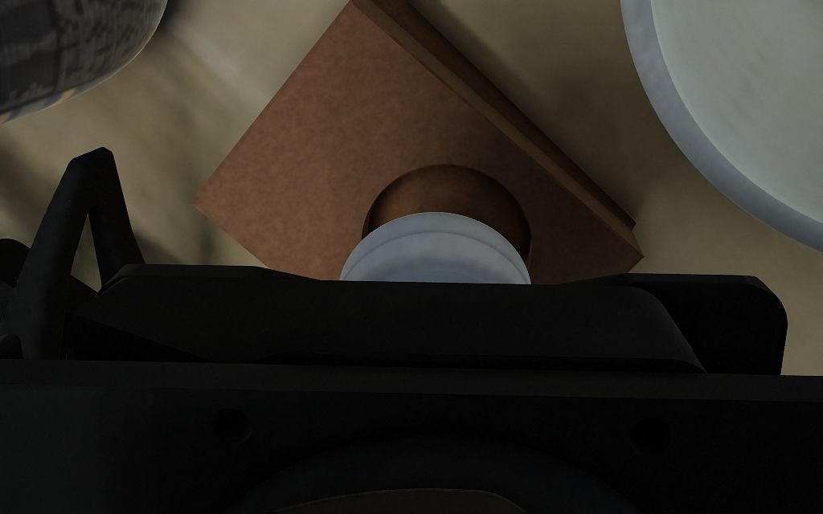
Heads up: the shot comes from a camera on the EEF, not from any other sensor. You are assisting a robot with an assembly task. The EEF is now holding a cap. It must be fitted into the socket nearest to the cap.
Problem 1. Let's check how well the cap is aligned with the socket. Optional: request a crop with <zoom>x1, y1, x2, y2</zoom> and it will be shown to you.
<zoom>240, 60, 650, 470</zoom>
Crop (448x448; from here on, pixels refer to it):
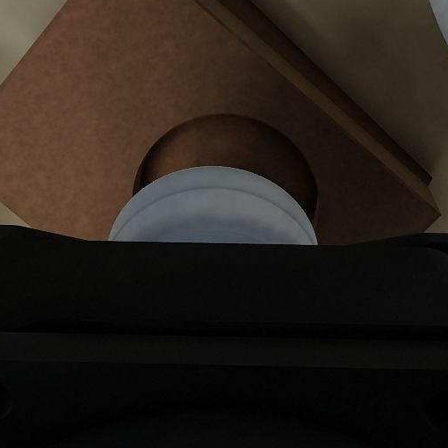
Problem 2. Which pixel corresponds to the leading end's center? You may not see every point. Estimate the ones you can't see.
x=212, y=261
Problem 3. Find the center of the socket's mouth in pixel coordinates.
x=224, y=205
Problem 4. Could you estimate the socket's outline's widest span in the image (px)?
187 px
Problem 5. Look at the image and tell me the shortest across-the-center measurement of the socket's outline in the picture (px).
178 px
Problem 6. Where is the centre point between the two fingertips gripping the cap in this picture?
x=212, y=282
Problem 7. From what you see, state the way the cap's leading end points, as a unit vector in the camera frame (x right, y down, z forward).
[0.02, -0.45, 0.89]
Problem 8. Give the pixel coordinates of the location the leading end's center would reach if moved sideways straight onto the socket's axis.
x=210, y=260
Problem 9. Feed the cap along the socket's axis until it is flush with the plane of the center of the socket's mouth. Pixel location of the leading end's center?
x=225, y=206
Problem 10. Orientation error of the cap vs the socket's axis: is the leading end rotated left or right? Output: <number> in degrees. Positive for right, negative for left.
-7
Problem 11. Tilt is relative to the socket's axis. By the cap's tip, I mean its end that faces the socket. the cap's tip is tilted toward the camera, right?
yes
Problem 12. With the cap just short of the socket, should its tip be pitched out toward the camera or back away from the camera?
Back away from the camera
